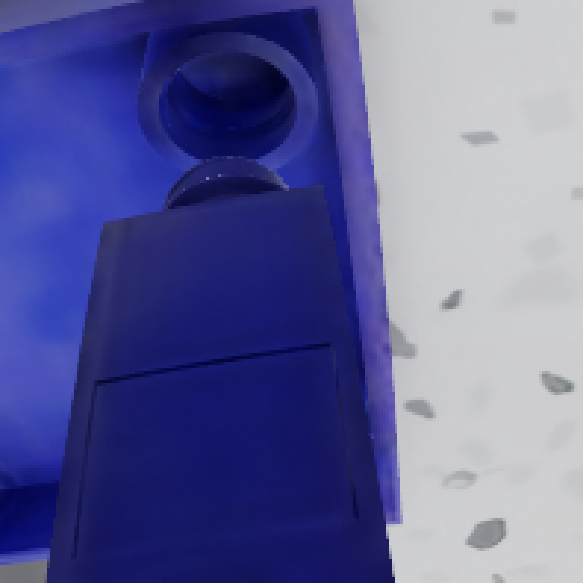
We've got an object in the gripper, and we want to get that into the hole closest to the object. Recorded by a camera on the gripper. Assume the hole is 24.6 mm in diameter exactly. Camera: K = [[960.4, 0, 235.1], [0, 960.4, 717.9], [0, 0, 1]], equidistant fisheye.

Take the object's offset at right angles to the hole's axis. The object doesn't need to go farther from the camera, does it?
No, it doesn't.
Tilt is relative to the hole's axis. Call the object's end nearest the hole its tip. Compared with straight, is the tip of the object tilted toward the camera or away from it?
The tip is tilted 8° away from the camera.
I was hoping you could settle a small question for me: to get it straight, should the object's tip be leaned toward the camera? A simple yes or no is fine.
Yes
